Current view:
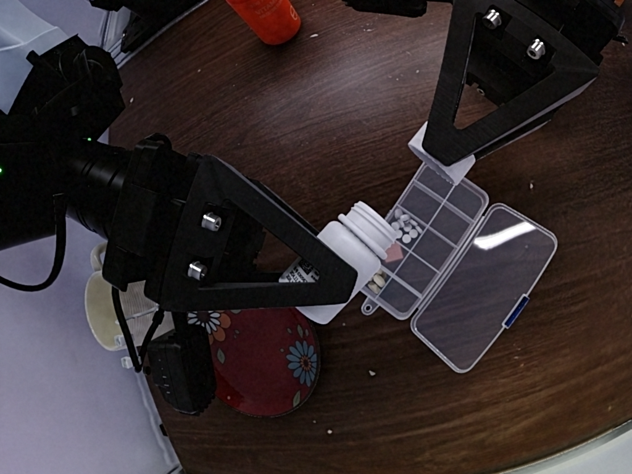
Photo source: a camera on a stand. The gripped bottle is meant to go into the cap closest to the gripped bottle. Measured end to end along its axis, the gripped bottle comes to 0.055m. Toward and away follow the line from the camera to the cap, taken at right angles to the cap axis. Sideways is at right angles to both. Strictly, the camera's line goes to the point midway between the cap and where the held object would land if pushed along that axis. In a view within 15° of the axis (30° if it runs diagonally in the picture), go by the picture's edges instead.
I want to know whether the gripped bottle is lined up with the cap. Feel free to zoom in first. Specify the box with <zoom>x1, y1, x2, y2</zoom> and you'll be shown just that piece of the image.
<zoom>310, 120, 490, 300</zoom>
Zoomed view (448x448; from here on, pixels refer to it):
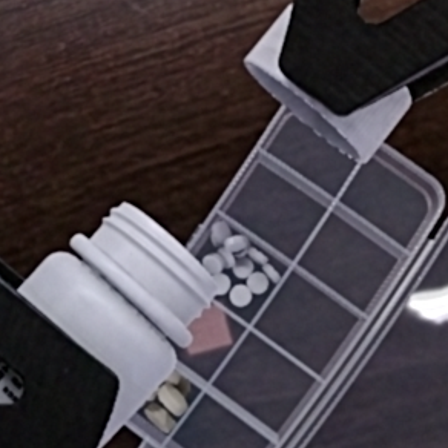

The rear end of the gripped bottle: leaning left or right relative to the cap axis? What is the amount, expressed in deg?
2 degrees left

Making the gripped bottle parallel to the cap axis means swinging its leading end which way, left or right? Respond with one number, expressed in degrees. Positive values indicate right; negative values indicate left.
-2

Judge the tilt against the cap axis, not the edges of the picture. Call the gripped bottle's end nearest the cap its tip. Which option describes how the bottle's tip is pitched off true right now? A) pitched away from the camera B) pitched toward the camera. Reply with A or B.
A

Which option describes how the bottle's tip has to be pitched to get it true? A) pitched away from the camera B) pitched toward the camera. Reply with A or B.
B

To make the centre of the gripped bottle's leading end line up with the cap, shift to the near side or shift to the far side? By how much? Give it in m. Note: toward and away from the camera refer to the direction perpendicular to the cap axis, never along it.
Unclear from this view: probably between 0.0070 m to the near side and 0.0040 m to the far side. I'd look again from closer, or from another side.

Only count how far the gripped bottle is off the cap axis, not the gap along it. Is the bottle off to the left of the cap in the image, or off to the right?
It's off to the left.

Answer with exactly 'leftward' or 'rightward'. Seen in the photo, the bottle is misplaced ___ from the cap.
leftward

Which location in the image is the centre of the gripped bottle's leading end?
[171, 246]

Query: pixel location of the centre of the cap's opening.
[304, 112]

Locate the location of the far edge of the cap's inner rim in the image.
[299, 117]

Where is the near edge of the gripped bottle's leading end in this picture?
[176, 240]

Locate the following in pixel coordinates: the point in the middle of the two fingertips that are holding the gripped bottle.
[103, 402]

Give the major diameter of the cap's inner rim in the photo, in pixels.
145

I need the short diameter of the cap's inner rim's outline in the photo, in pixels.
17

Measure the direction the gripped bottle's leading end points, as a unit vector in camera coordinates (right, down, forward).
[0.67, -0.74, -0.08]

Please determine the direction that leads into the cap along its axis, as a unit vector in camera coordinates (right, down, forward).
[0.60, -0.74, -0.30]
